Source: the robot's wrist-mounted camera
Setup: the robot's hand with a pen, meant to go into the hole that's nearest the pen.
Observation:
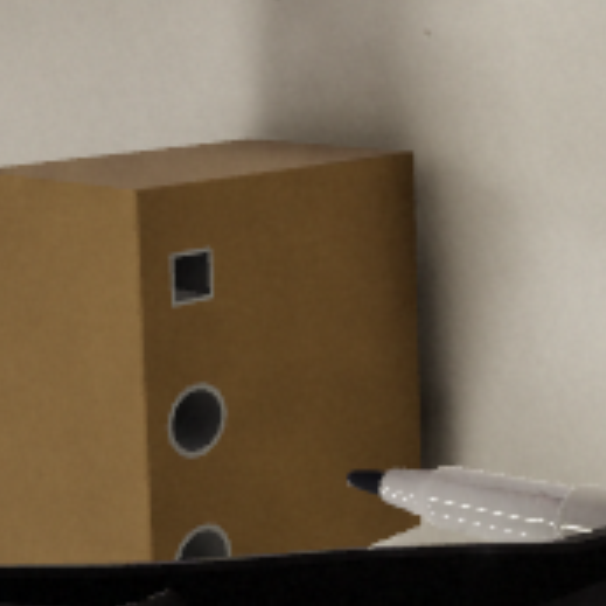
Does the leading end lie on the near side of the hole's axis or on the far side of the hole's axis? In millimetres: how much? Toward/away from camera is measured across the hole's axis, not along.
1.5 mm to the far side

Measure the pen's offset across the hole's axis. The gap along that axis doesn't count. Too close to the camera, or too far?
Too far.

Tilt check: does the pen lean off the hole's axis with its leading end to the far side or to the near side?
near side

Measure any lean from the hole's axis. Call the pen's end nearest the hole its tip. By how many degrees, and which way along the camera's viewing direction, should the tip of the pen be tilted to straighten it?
6° away from the camera

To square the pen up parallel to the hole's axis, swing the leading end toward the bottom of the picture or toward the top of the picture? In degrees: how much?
3° up

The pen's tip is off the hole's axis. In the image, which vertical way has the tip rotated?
Down

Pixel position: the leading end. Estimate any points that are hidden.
[348, 476]

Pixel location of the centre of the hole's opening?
[197, 420]

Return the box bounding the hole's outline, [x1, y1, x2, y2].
[172, 389, 221, 451]

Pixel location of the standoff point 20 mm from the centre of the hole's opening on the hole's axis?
[290, 444]

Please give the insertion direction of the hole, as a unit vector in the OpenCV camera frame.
[-0.77, -0.07, 0.63]

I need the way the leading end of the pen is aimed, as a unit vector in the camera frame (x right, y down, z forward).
[-0.84, -0.06, 0.54]

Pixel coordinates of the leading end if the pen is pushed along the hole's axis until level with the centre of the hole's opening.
[200, 437]
